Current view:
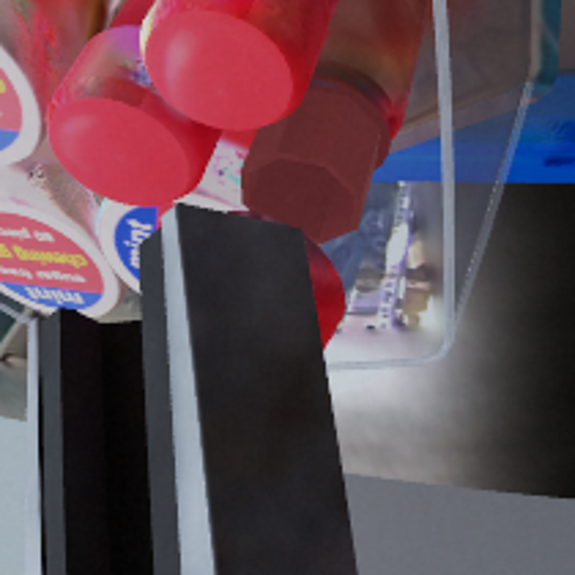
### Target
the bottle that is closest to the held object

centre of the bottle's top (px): (300, 199)
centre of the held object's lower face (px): (267, 278)
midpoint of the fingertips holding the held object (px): (151, 290)
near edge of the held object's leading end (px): (288, 221)
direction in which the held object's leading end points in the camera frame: [0.50, -0.61, 0.61]
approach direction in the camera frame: [0.34, -0.76, 0.56]
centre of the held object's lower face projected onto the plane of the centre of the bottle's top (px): (292, 205)
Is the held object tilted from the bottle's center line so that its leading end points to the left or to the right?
right
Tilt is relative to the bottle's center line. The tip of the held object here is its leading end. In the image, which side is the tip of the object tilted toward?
Right
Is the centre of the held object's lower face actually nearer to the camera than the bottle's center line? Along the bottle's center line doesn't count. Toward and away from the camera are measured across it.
no
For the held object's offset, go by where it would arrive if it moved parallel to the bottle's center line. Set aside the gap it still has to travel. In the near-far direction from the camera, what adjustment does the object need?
Move it nearer the camera.
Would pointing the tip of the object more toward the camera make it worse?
No
